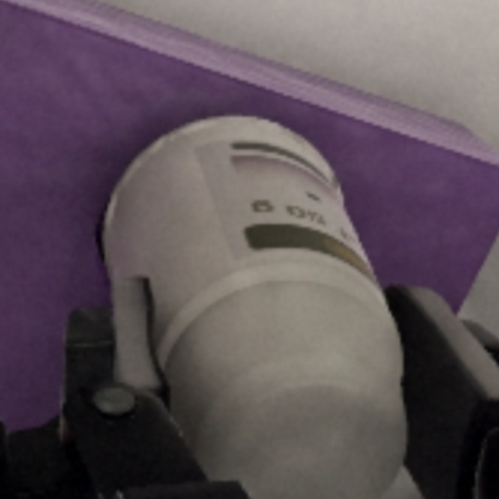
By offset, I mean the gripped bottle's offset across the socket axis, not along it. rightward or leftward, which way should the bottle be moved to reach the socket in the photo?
leftward
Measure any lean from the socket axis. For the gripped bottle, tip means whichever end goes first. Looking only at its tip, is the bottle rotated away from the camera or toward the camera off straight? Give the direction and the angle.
Toward the camera, 4.0°
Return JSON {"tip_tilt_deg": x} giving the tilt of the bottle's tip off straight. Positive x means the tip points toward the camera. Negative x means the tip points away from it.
{"tip_tilt_deg": 4.0}
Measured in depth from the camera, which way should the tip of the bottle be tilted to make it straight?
Away from the camera
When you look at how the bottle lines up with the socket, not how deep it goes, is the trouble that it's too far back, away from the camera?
No
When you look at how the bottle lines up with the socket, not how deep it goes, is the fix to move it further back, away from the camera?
Yes
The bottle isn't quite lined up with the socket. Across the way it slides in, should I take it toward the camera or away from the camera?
away
